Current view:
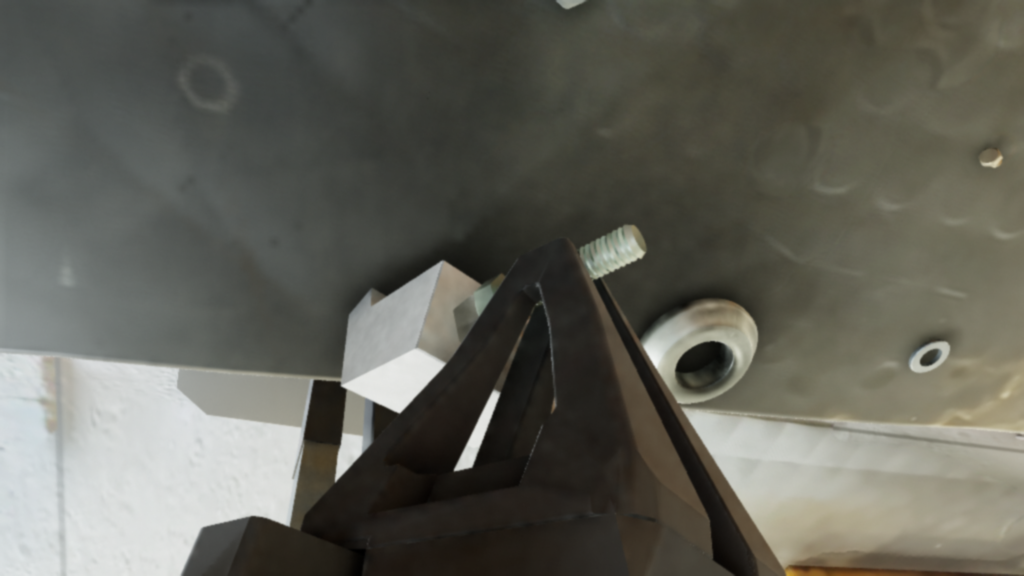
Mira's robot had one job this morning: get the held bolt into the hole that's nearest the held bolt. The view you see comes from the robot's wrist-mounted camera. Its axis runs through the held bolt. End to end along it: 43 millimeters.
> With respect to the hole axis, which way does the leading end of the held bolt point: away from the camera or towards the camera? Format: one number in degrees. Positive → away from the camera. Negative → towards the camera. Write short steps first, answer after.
If it were straight, the held bolt would be seen about 45° from end-on
It's seen about 59° from end-on
Its rear end leans 59 - 45 = 14° away from the camera, so its leading end points towards the camera
Answer: -14
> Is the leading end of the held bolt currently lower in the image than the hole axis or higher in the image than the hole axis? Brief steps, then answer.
Leading end at (490, 310), hole at (478, 325)
Gap along the axis ≈ 6.6 mm
Pushed straight in, it lands at (475, 318)
Its miss has a component of 7.0 px up in the image
Scale that way ≈ 3.75 px/mm
Offset = 7.0 / 3.75 = 1.9 mm
Answer: higher
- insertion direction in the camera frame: [-0.66, 0.34, 0.67]
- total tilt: 14°
